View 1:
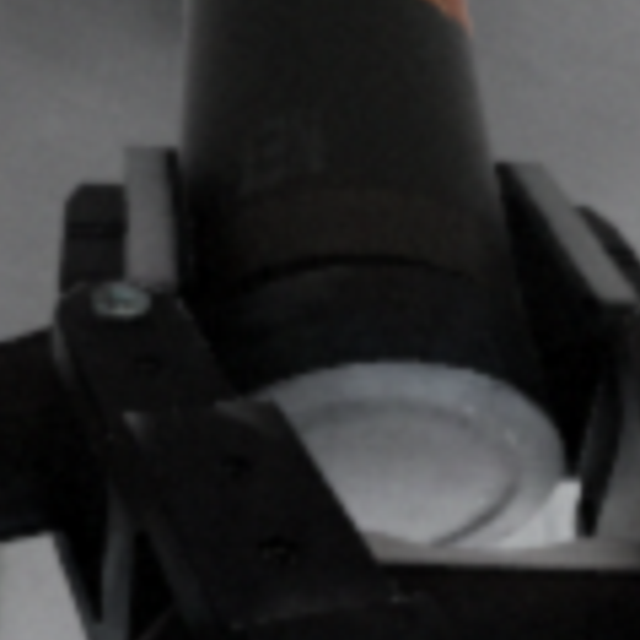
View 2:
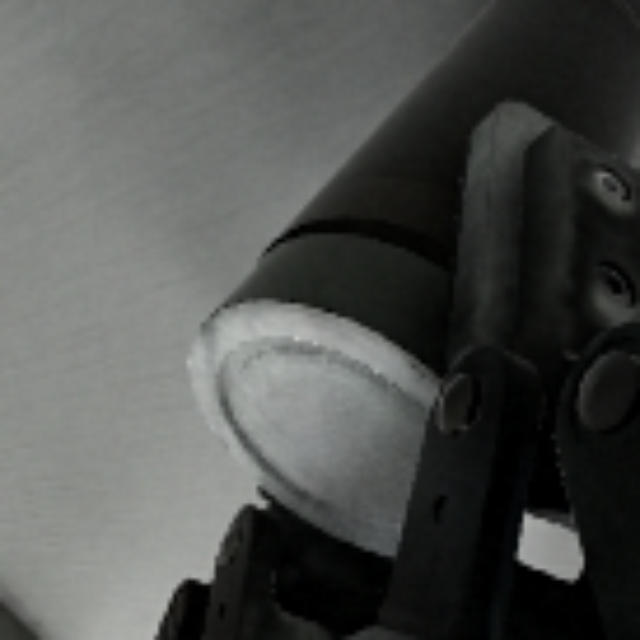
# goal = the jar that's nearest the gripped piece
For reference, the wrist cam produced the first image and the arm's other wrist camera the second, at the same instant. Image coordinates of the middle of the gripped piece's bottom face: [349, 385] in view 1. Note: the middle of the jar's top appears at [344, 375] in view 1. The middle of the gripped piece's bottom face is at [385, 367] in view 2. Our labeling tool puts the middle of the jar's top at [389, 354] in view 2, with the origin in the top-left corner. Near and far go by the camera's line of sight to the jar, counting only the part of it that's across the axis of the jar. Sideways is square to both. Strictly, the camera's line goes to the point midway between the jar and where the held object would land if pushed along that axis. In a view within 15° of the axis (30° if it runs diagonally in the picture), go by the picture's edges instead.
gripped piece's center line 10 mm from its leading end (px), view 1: [361, 463]
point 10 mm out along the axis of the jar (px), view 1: [349, 451]
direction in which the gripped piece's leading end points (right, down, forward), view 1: [-0.02, -0.73, 0.68]
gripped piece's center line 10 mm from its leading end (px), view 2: [347, 426]
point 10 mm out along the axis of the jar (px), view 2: [356, 409]
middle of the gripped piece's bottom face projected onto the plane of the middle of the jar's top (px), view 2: [391, 358]
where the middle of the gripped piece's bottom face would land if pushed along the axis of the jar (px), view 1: [349, 372]
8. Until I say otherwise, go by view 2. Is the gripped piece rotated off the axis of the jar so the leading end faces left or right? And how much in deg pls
1° right
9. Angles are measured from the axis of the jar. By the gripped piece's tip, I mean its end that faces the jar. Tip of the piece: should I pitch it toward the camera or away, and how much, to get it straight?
Away, 4°
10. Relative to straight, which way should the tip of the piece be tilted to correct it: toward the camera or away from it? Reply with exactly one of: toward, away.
away
